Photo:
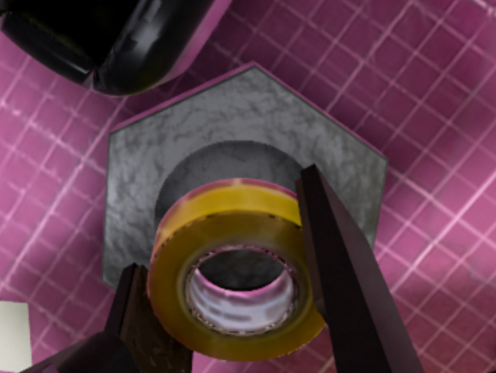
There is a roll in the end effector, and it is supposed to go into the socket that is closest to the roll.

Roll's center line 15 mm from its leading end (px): (241, 290)

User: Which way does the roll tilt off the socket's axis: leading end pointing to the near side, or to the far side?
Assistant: Near side

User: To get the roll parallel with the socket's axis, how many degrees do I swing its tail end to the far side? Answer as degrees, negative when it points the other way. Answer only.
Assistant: -14.1
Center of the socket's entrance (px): (238, 223)
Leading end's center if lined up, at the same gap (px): (239, 240)
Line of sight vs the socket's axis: 18.7 deg
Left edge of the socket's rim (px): (154, 226)
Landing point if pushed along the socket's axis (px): (239, 235)

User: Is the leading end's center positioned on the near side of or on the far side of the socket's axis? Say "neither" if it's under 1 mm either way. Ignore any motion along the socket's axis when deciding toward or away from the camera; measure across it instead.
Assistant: Far side
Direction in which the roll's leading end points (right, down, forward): [0.09, -0.47, 0.88]
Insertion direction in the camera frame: [0.08, -0.24, 0.97]
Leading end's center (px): (240, 253)
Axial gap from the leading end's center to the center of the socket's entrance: 13.7 mm

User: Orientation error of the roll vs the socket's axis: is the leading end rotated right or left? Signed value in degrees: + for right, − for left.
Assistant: 1.2
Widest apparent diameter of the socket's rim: 171 px
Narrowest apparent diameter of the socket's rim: 161 px
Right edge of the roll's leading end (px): (329, 251)
